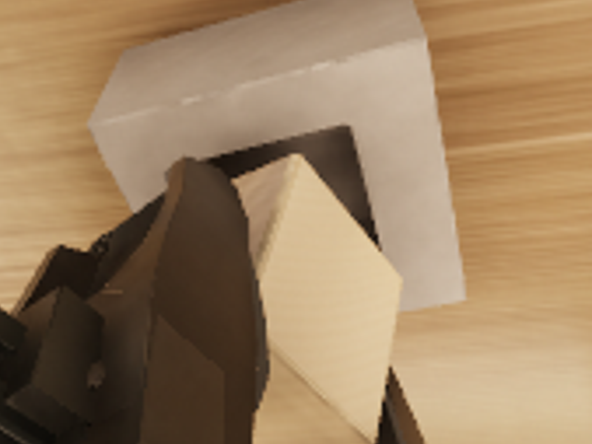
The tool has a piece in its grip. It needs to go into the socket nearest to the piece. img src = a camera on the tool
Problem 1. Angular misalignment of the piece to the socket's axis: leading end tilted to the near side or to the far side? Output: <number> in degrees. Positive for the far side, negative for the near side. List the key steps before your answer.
If it were straight, the piece would be seen about 40° from end-on
It's seen about 51° from end-on
Its rear end leans 51 - 40 = 11° to the far side, so its leading end points to the near side
Answer: -11

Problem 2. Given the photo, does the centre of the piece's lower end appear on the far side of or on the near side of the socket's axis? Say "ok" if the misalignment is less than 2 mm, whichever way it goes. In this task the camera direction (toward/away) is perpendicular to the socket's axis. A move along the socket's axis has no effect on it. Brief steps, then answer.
Leading end at (280, 243), socket at (278, 225)
Gap along the axis ≈ 4.5 mm
Pushed straight in, it lands at (280, 227)
Its miss has a component of 1.5 px to the far side
Scale that way ≈ 4.56 px/mm
Offset = 1.5 / 4.56 = 0.3 mm
Answer: ok

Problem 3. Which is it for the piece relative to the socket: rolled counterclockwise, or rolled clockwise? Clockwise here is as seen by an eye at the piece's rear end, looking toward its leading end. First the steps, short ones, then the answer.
Across its leading end, its midline runs from (222, 181) to (330, 298)
Matched to the socket, that would run from (250, 175) to (304, 301)
So it's rolled about 20° counterclockwise
Answer: counterclockwise

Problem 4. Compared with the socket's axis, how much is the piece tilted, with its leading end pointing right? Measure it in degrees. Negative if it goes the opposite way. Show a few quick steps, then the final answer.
Leading end at (280, 243)
10 mm back along its center line: (264, 291)
If it were straight, that would be at (278, 285)
The difference has a component of 13.9 px left
At about 6.42 px/mm, that's 13.9 / 6.42 = 2.2 mm
Its rear end leans asin(2.2 / 10) = 13° that way, so its leading end points right
Answer: 13

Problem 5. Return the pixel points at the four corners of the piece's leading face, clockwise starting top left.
(157, 207), (299, 149), (406, 281), (266, 313)

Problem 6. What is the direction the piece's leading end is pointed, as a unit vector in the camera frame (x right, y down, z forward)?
[0.26, -0.73, 0.63]

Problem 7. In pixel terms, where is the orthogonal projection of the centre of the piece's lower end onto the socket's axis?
(278, 242)
